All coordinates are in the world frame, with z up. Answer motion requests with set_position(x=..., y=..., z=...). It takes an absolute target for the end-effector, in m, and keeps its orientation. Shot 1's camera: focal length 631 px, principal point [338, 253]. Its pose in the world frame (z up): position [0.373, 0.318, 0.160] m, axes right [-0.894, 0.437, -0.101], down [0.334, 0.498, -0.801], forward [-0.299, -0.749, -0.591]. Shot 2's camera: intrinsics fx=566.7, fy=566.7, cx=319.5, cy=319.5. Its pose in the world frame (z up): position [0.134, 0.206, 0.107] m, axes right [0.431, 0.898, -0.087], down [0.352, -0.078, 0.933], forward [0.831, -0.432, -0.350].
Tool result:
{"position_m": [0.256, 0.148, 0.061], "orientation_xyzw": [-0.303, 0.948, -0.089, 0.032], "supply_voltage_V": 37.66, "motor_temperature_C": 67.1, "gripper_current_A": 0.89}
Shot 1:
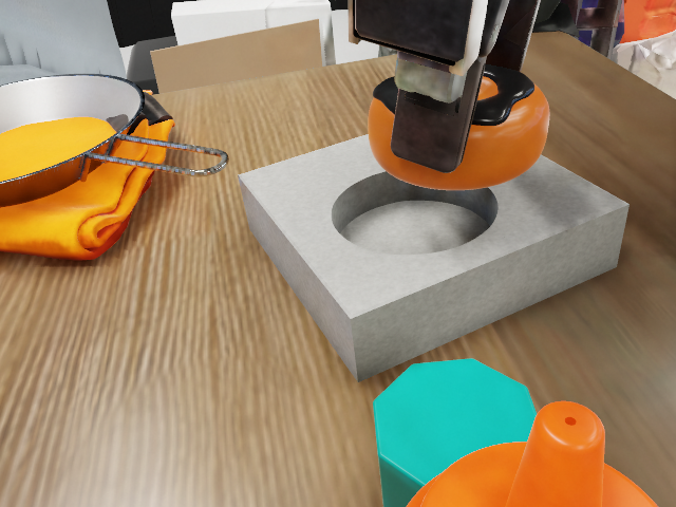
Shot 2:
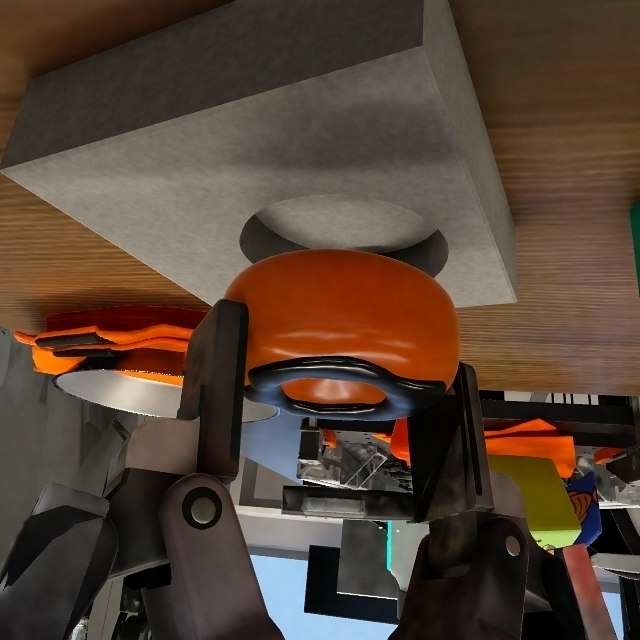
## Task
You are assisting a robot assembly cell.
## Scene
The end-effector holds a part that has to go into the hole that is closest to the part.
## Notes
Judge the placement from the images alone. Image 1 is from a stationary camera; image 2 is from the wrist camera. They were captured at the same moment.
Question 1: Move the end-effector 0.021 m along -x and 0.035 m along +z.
set_position(x=0.235, y=0.148, z=0.096)
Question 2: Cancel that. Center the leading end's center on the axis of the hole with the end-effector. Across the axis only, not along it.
set_position(x=0.270, y=0.141, z=0.061)
